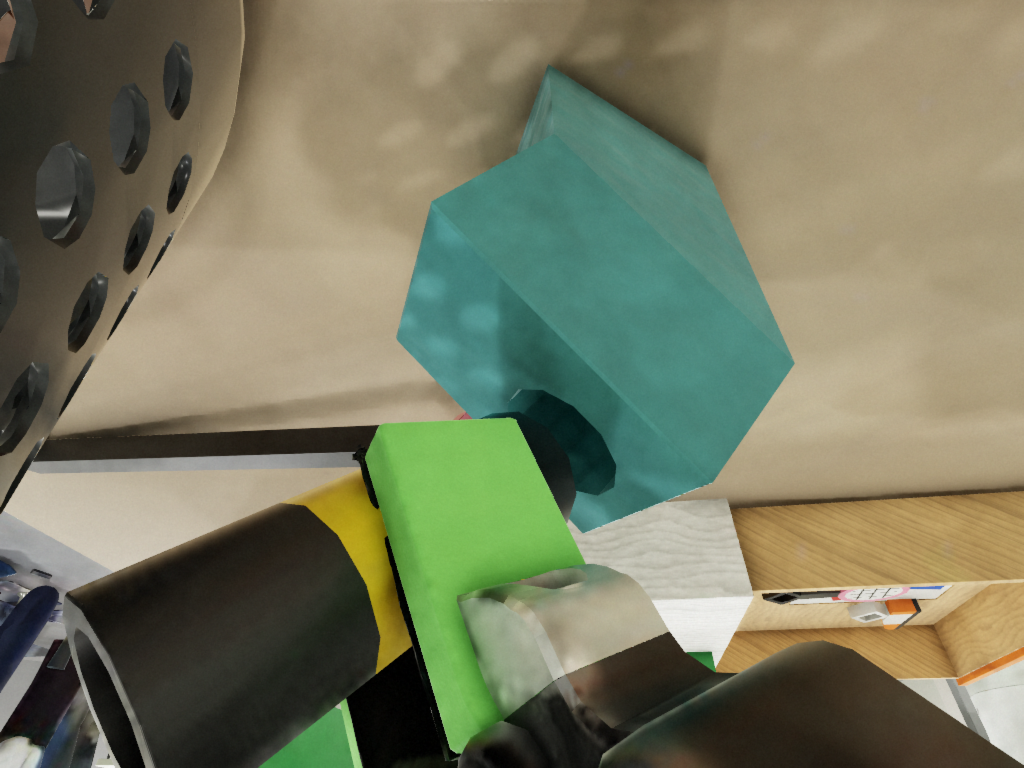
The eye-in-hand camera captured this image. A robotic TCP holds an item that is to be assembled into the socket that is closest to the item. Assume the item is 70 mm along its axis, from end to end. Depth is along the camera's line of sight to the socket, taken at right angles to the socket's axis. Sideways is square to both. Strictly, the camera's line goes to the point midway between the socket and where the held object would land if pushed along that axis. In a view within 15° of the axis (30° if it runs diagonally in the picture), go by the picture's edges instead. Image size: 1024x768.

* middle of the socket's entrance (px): (558, 443)
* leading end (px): (519, 474)
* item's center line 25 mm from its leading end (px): (429, 527)
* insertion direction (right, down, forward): [0.65, -0.57, 0.51]
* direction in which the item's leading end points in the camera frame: [0.61, -0.23, 0.76]
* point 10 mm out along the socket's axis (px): (527, 476)
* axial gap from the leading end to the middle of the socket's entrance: 8.7 mm
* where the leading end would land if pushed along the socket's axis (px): (546, 446)
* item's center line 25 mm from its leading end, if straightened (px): (430, 566)
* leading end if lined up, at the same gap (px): (531, 471)

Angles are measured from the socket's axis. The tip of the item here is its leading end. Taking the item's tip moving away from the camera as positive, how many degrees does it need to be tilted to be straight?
-22.4°

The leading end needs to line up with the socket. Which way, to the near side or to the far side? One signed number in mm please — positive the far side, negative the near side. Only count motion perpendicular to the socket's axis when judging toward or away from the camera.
-4.7

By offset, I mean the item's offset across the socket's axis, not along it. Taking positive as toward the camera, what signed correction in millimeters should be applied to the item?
+4.7 mm

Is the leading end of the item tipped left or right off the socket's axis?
right

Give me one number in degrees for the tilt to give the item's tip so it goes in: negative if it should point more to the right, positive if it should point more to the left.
+10.4°
